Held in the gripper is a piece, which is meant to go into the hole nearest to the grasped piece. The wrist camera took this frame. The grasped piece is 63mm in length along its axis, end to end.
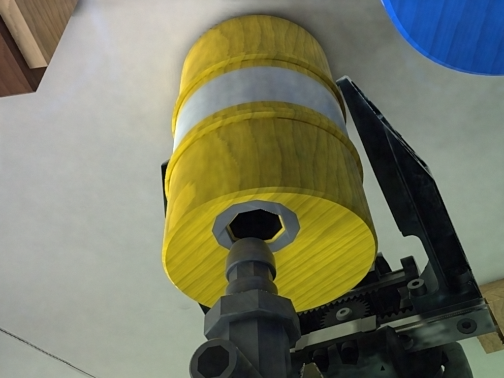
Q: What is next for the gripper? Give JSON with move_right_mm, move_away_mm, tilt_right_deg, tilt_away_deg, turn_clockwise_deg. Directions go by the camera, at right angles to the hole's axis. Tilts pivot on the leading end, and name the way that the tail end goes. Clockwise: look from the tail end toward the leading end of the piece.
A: {"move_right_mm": 1.8, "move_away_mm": 0.0, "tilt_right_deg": 1, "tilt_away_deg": 4, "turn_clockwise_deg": 0}

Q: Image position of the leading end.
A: [250, 249]

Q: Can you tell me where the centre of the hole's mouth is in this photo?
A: [256, 229]

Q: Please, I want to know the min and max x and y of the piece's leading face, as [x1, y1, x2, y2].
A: [229, 235, 271, 263]

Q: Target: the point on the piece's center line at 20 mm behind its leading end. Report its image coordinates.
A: [252, 320]

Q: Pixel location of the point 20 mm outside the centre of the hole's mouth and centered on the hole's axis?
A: [260, 298]

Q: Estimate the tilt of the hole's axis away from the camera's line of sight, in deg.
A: 51

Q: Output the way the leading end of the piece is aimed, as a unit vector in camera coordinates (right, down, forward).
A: [-0.03, -0.67, 0.74]

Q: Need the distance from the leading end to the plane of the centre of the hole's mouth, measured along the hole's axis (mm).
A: 6.3

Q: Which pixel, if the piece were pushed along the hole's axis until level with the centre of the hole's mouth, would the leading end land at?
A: [248, 229]
